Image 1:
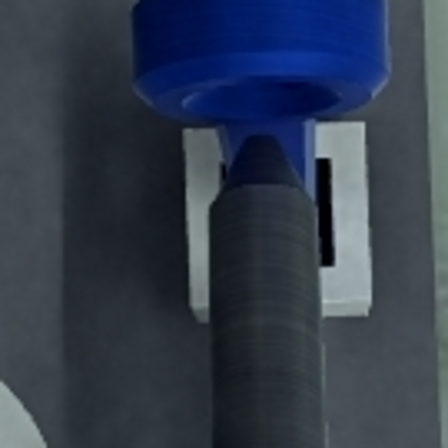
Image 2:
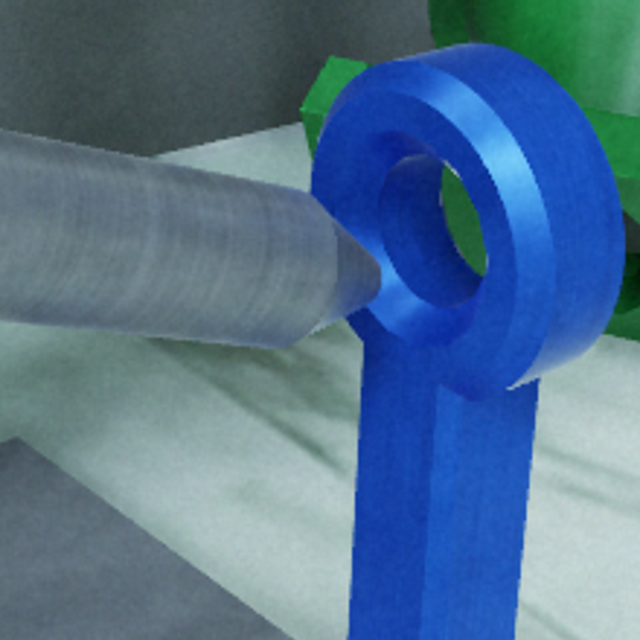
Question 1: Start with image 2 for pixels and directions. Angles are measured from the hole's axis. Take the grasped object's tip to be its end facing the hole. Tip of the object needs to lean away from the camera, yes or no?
No
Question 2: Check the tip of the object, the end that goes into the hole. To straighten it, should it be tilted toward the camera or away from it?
Toward the camera
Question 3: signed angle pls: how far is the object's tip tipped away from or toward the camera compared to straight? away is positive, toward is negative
+13°
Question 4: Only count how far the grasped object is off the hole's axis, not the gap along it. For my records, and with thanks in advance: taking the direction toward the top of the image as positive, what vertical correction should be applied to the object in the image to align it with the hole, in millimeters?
+1.9 mm
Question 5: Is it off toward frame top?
No
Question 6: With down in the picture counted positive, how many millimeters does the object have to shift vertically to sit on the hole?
-1.9 mm
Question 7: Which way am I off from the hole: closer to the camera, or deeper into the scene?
Deeper into the scene.
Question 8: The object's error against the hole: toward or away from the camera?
Away
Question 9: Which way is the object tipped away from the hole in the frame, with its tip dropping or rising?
dropping
